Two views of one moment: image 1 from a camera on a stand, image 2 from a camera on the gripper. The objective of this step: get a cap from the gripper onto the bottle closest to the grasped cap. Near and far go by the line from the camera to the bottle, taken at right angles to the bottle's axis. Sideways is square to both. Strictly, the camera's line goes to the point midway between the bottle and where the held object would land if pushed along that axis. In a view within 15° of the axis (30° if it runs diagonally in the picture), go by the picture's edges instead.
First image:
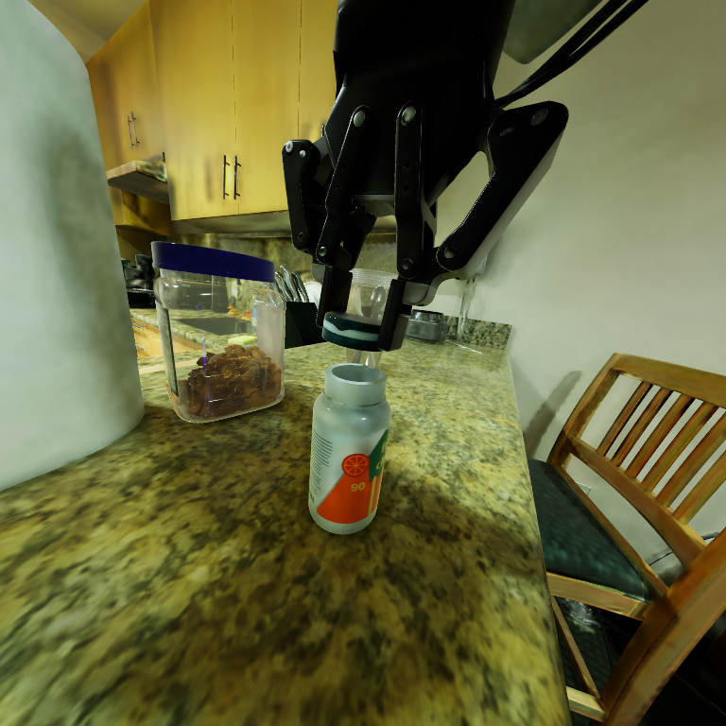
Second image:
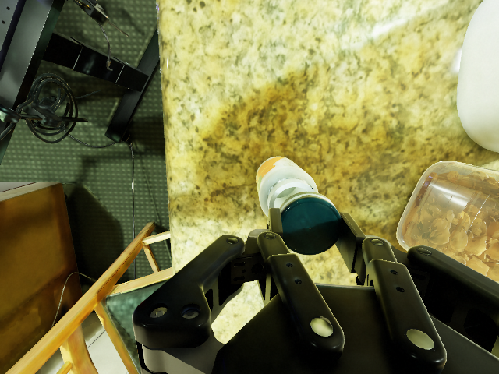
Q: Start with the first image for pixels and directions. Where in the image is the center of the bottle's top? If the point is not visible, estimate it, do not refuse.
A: (356, 372)

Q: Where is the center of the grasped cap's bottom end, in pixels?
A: (354, 341)

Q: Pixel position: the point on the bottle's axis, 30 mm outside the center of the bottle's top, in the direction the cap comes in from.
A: (362, 323)

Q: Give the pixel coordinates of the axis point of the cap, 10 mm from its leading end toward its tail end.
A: (357, 325)

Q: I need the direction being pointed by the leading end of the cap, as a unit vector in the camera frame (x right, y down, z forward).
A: [-0.20, 0.94, 0.29]

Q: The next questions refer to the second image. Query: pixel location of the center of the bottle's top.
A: (294, 206)

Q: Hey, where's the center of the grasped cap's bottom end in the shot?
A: (306, 219)

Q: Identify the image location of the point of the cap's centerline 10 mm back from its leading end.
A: (308, 225)

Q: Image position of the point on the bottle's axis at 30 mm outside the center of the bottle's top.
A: (302, 222)

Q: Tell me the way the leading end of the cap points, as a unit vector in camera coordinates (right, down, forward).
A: [0.08, -0.29, 0.95]

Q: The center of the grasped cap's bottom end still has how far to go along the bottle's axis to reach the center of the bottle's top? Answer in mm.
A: 18 mm

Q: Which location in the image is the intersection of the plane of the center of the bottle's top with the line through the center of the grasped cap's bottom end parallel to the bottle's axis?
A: (301, 209)

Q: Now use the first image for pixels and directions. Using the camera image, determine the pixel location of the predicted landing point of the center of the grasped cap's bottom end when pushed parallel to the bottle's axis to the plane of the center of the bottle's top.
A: (351, 369)

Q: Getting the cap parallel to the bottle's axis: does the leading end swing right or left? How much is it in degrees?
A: 5° right

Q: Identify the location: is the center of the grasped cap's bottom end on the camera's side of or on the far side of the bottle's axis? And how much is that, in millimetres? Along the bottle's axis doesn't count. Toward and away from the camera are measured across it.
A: 5 mm to the far side

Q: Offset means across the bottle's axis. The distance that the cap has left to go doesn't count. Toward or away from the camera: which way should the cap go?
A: Toward the camera

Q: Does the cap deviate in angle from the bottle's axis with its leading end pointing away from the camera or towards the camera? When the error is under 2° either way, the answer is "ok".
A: ok

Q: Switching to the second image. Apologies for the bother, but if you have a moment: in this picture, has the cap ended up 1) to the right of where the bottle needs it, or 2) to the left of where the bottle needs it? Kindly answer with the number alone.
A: 1

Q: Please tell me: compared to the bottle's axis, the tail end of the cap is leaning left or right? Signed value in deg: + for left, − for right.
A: 5

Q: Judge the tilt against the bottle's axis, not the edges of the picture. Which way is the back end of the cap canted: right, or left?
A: It's canted left.
